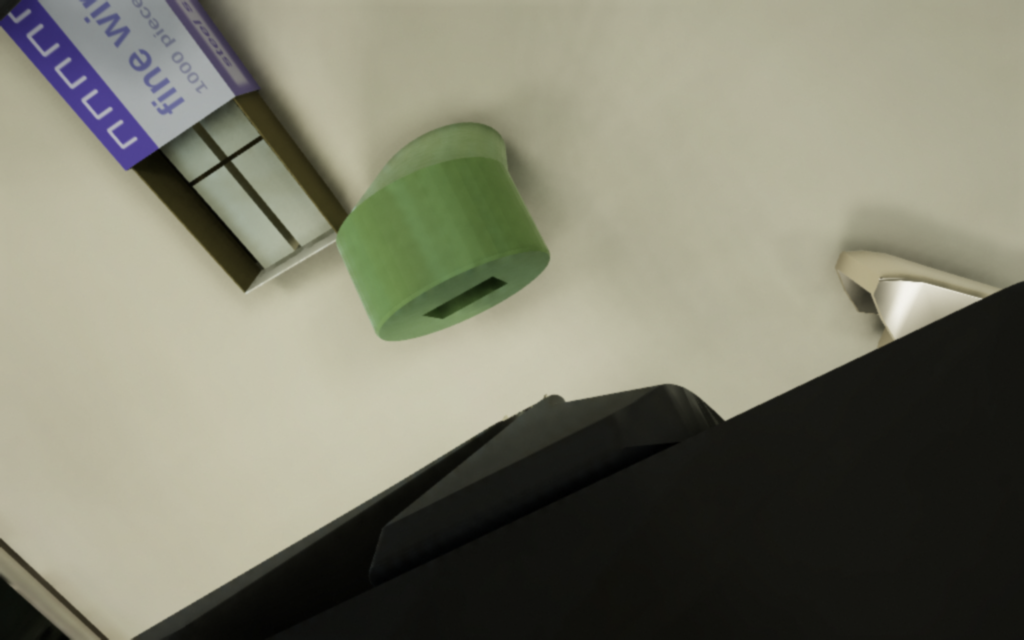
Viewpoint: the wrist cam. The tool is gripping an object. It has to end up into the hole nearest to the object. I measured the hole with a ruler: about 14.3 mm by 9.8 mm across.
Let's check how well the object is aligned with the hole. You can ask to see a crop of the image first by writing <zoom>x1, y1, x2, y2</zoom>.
<zoom>380, 220, 620, 460</zoom>
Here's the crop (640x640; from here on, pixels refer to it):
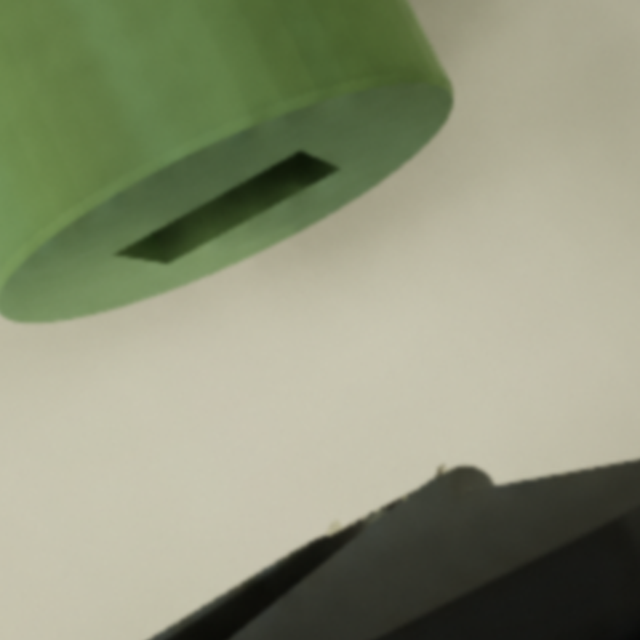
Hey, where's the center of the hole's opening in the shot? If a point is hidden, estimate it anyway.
(230, 210)
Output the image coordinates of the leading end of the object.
(384, 501)
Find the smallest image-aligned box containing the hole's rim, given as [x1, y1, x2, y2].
[112, 150, 341, 264]
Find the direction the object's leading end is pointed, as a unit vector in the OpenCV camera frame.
[-0.48, -0.87, -0.02]
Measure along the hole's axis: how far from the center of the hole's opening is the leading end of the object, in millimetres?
21.8 mm
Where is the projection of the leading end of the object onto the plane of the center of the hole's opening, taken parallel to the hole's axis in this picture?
(247, 217)
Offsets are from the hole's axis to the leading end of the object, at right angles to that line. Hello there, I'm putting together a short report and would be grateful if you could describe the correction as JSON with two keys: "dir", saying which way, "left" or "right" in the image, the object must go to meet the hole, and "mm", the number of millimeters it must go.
{"dir": "left", "mm": 0.9}
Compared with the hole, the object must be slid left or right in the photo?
Left
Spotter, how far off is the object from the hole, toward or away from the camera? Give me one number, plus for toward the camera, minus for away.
-4.2 mm
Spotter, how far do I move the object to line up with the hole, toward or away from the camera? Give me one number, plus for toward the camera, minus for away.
+4.2 mm
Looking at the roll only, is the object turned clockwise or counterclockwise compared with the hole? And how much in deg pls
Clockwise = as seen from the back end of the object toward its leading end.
clockwise, 2°
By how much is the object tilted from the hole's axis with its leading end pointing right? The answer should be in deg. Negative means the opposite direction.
-3
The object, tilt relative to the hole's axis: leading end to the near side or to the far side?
near side
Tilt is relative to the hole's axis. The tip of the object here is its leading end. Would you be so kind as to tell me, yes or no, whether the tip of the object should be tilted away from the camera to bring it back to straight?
Yes
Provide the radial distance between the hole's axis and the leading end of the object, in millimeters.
4.2 mm
